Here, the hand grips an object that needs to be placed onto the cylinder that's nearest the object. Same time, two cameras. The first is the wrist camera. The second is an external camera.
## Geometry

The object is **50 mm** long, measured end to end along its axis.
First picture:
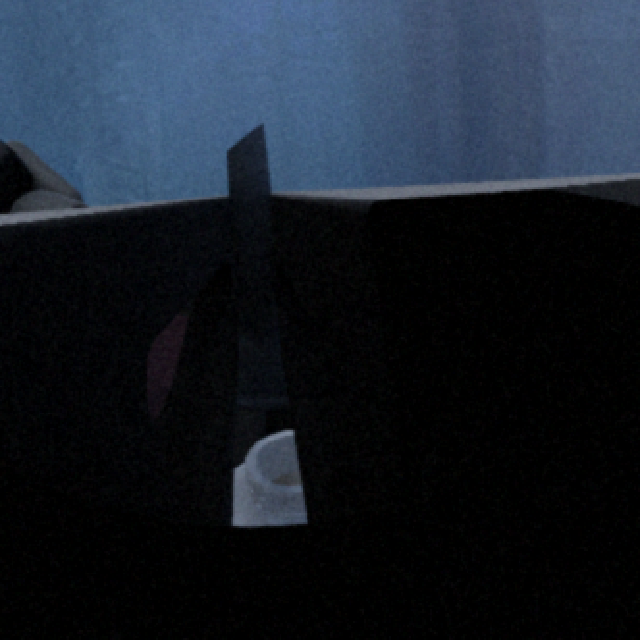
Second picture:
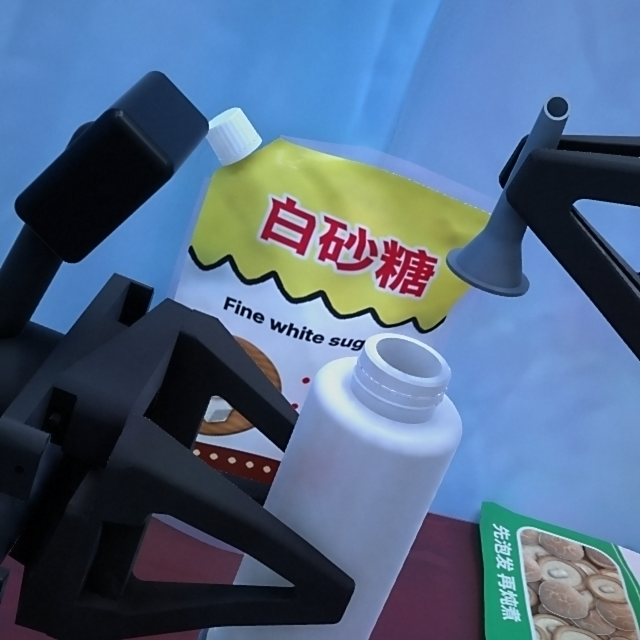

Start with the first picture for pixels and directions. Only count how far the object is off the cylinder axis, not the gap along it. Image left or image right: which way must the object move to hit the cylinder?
Image right

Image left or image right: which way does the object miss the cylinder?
Image left

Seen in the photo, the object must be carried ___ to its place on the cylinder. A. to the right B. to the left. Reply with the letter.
A

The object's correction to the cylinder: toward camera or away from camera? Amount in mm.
Away from camera, 9 mm.

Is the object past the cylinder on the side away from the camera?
No
